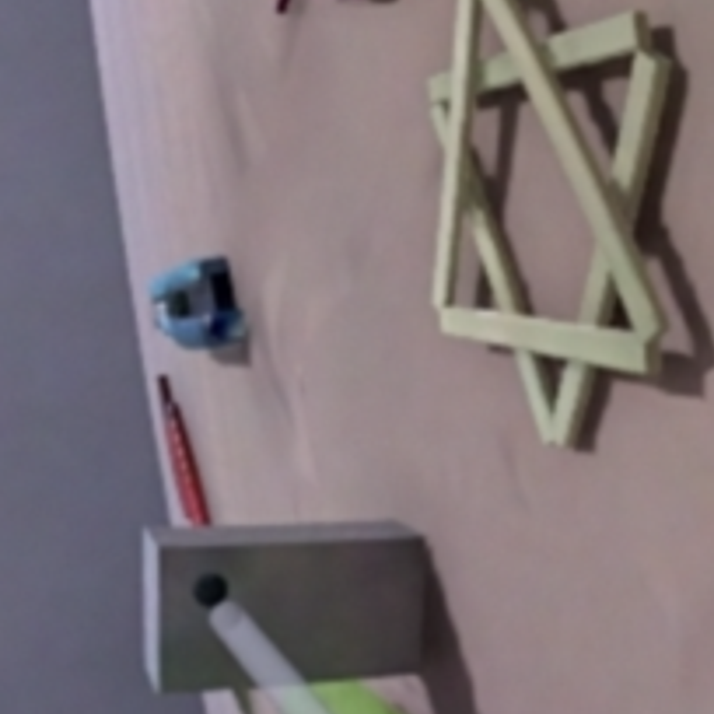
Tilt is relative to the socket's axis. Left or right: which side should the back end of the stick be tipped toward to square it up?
Left
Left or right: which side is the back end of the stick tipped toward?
Right
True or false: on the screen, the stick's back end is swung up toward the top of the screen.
False
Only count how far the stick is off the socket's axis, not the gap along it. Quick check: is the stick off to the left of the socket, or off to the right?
It's off to the right.
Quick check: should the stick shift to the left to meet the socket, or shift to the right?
It should shift to the left.
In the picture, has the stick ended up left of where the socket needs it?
No
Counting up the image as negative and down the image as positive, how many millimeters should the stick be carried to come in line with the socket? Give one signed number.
-5 mm
